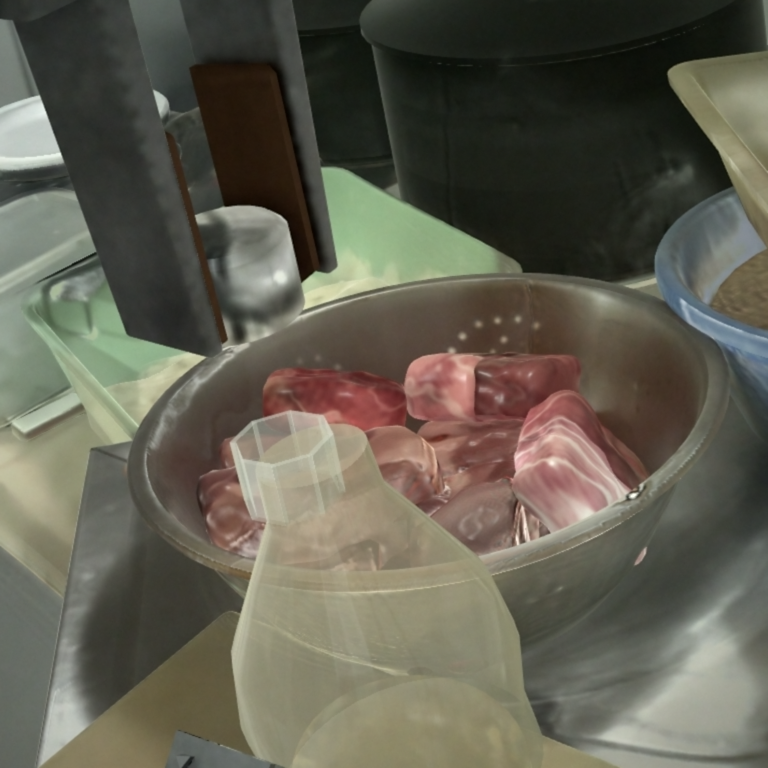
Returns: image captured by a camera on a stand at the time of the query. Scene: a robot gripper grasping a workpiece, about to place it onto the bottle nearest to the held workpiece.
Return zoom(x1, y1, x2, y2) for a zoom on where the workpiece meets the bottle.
zoom(50, 170, 480, 600)
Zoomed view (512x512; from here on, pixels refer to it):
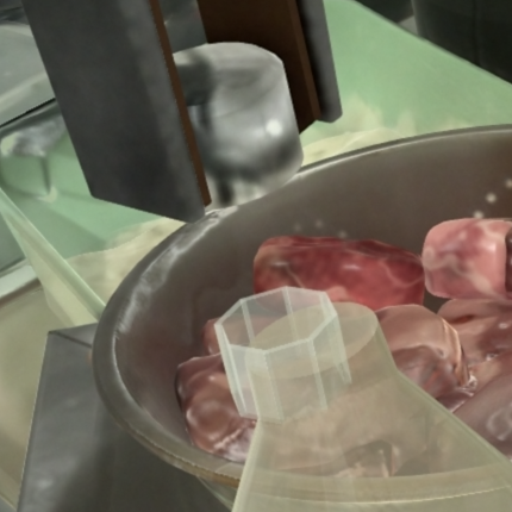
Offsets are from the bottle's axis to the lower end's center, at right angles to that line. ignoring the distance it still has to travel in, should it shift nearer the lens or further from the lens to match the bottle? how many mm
nearer the lens, 2 mm
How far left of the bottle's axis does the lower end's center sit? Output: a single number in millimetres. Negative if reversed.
+3
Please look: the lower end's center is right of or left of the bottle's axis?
left
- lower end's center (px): (225, 170)
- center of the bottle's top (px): (274, 318)
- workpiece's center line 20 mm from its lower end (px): (200, 74)
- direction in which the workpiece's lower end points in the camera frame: [0.18, 0.85, 0.50]
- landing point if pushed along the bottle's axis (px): (260, 316)
